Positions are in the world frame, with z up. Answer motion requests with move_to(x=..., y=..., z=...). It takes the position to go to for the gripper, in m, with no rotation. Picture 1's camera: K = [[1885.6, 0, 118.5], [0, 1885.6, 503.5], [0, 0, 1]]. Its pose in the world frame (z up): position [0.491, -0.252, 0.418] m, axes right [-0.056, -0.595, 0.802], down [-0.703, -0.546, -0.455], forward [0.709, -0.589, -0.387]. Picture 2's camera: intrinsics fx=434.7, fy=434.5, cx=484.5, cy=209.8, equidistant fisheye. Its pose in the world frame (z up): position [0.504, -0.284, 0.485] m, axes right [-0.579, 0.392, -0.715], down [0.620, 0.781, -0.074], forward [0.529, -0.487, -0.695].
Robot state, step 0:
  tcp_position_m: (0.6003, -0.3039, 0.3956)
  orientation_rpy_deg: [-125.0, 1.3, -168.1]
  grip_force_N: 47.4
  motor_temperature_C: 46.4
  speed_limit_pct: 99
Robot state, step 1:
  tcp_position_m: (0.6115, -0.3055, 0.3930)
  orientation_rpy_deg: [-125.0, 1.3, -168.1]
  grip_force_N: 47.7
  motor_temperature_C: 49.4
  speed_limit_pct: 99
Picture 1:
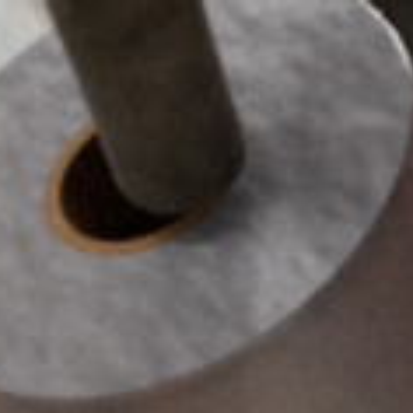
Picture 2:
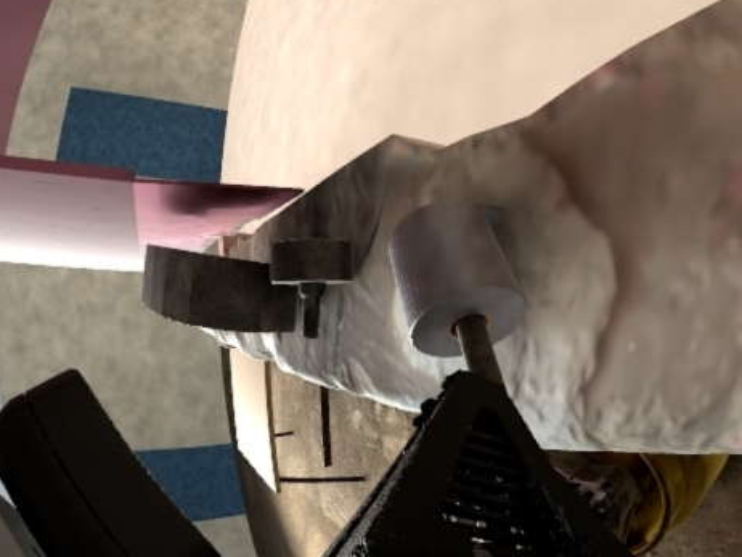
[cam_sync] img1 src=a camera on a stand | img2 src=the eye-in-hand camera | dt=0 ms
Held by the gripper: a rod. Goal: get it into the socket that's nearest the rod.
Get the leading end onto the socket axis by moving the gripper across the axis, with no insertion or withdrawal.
move_to(x=0.6167, y=-0.3038, z=0.3889)
